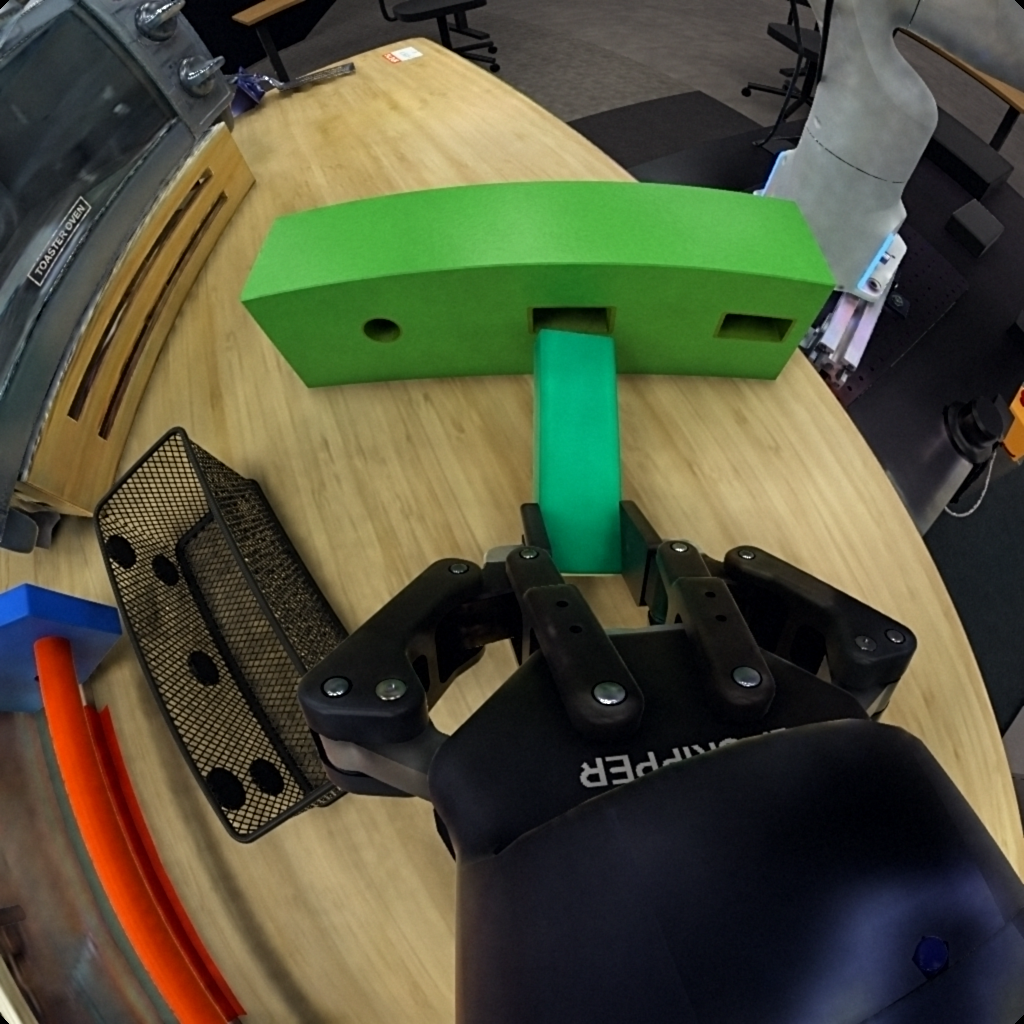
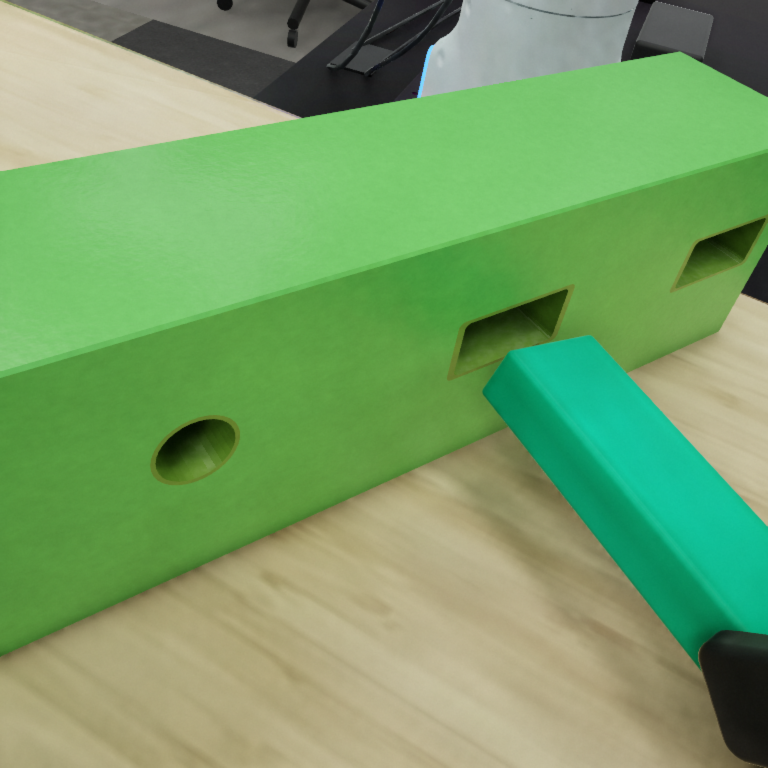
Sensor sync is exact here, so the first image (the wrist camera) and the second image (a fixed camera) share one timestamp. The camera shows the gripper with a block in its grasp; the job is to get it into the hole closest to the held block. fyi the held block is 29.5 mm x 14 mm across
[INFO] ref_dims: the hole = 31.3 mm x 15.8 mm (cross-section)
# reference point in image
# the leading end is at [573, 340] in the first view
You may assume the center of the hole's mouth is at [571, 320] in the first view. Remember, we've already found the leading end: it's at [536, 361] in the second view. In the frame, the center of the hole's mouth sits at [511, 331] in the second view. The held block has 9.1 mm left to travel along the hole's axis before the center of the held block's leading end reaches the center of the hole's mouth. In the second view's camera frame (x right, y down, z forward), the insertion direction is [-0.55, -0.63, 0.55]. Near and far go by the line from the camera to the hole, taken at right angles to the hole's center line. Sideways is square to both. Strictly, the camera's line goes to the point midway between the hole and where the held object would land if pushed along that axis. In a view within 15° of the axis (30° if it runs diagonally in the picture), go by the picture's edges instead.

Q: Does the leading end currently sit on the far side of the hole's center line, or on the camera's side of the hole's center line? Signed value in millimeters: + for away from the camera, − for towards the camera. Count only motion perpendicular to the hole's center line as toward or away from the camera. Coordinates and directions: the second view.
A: 2

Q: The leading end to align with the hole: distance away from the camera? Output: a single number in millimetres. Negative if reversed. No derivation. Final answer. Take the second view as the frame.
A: -2

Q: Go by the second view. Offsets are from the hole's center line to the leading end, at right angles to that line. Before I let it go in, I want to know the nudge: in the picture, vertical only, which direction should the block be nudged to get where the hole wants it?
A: Up

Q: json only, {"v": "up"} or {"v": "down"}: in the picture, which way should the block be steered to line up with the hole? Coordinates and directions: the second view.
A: {"v": "up"}

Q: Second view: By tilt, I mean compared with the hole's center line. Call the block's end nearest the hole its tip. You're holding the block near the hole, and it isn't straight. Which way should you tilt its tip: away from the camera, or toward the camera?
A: away

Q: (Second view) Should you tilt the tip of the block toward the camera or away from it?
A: away

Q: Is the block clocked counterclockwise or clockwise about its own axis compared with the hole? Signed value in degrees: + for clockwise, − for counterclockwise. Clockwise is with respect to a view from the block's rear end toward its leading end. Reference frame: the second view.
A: 13

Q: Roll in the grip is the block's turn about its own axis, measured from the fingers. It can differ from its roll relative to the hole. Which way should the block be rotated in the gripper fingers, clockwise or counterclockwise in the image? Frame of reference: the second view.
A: Counterclockwise

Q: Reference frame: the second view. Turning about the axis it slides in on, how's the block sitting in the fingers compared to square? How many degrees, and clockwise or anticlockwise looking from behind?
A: 6 degrees clockwise

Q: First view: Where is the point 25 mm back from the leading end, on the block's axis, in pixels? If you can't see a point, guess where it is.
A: [575, 397]

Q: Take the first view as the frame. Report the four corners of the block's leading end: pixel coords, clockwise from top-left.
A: [540, 327], [614, 336], [603, 353], [533, 345]

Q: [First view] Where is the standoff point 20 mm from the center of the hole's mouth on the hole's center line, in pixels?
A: [573, 360]

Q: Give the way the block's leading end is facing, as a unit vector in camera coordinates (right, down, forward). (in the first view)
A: [0.02, -0.98, 0.18]

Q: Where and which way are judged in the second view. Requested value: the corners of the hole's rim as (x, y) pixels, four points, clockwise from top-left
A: [466, 324], [569, 287], [551, 338], [452, 376]

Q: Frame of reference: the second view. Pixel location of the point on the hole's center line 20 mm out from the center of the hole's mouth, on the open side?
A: [569, 386]

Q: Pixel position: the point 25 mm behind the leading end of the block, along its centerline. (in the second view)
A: [607, 444]

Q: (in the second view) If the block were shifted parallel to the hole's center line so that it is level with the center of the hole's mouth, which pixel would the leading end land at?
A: [511, 337]

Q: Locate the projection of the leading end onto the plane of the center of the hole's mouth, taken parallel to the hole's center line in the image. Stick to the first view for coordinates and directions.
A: [572, 323]

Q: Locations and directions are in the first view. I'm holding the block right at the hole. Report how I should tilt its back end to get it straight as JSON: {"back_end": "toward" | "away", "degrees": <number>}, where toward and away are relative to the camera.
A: {"back_end": "toward", "degrees": 8}
